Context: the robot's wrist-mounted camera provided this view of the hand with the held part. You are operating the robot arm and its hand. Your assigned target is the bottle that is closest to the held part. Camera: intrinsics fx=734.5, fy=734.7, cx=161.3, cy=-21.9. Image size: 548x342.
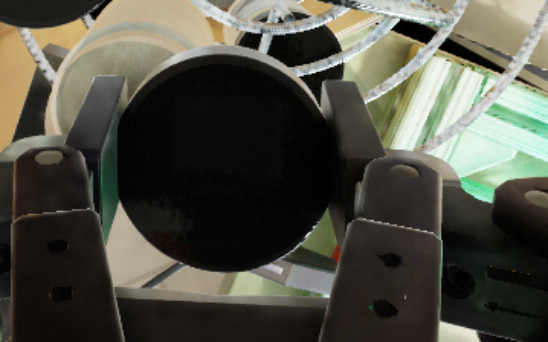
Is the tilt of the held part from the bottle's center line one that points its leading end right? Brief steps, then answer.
Leading end at (223, 147)
10 mm back along its center line: (222, 162)
If it were straight, that would be at (225, 164)
The difference has a component of 3.3 px left
At about 4.94 px/mm, that's 3.3 / 4.94 = 0.7 mm
Its tail end leans asin(0.7 / 10) = 4° that way, so its leading end points right
Final answer: yes
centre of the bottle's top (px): (135, 110)
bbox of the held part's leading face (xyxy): [120, 44, 328, 249]
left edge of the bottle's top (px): (59, 106)
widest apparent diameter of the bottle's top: 151 px
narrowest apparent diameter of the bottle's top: 144 px
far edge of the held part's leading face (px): (217, 248)
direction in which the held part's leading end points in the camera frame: [0.10, -0.07, 0.99]
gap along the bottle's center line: 23.3 mm
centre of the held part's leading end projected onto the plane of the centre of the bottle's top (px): (218, 116)
